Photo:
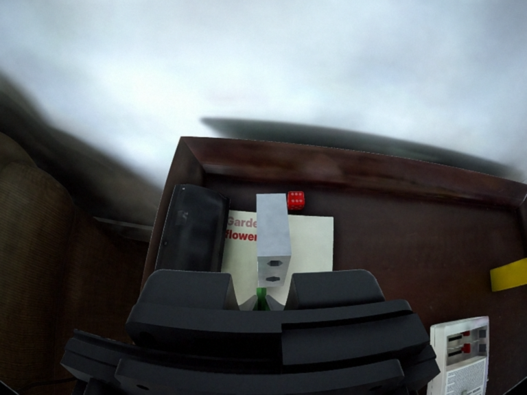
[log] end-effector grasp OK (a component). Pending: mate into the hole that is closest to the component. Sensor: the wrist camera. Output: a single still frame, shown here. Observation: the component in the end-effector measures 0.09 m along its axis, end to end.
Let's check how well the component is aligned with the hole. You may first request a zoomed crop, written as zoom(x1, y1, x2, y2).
zoom(210, 250, 310, 350)
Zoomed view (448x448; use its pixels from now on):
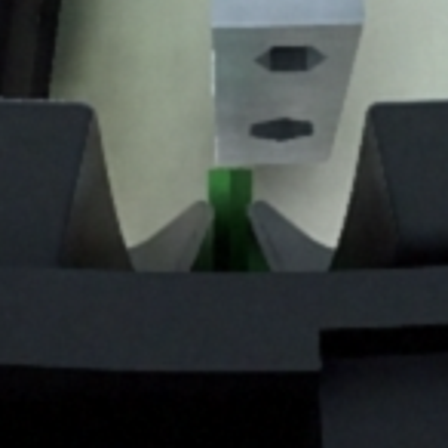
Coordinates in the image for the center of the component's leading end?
[230, 170]
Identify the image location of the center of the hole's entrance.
[282, 129]
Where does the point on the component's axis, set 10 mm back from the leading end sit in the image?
[230, 234]
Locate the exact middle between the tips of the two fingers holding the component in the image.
[226, 222]
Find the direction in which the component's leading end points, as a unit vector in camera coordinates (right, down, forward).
[0.00, -0.88, 0.47]
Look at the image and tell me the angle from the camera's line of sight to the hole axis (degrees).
70.6
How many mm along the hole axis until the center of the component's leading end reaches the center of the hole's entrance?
6.6 mm
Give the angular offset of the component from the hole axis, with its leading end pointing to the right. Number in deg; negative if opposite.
+1.5
